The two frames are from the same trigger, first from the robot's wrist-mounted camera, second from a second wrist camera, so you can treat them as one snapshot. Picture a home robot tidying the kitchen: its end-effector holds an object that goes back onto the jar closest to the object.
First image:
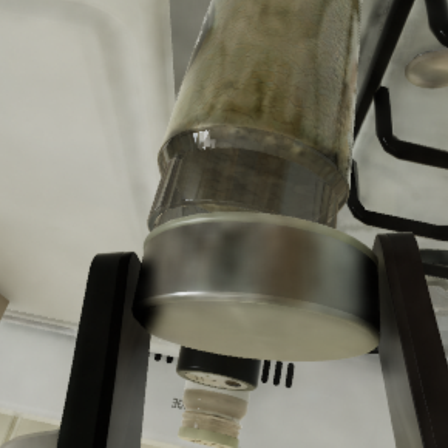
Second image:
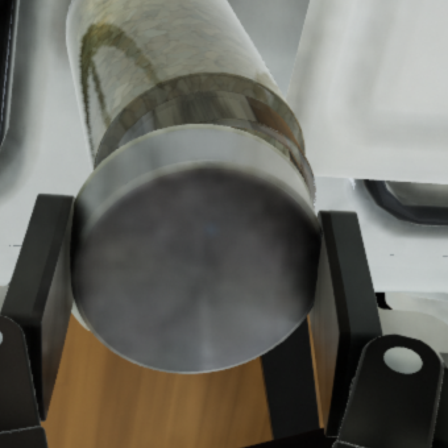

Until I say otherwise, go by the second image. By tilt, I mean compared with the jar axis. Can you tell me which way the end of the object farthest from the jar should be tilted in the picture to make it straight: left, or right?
Right
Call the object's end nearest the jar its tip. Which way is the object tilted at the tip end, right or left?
Right
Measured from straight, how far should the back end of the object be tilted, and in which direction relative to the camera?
3°, away from the camera
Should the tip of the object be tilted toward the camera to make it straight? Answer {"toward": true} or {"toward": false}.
{"toward": true}
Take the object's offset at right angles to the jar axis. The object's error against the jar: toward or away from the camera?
Away
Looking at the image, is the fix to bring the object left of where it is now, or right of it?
The fix is to bring it right.
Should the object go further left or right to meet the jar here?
right
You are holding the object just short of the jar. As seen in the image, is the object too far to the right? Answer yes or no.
No
